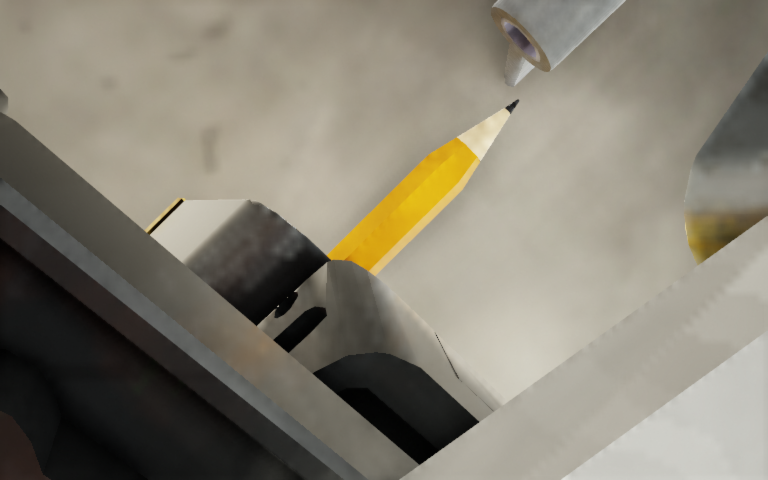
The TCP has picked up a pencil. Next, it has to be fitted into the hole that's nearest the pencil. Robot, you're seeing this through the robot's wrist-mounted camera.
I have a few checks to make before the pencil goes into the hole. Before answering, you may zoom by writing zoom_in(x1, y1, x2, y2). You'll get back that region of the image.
zoom_in(360, 0, 650, 290)
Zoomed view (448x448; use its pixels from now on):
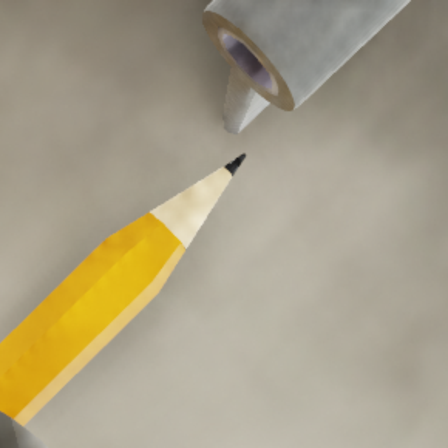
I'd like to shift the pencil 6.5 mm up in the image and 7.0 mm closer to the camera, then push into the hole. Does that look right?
Yes. It's already straight, so go ahead.
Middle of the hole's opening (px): x=247, y=61
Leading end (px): x=245, y=154
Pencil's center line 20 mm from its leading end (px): x=104, y=293
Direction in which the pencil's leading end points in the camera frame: [0.71, -0.70, -0.04]
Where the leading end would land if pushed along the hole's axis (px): x=279, y=121
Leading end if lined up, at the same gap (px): x=211, y=96
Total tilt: 2°
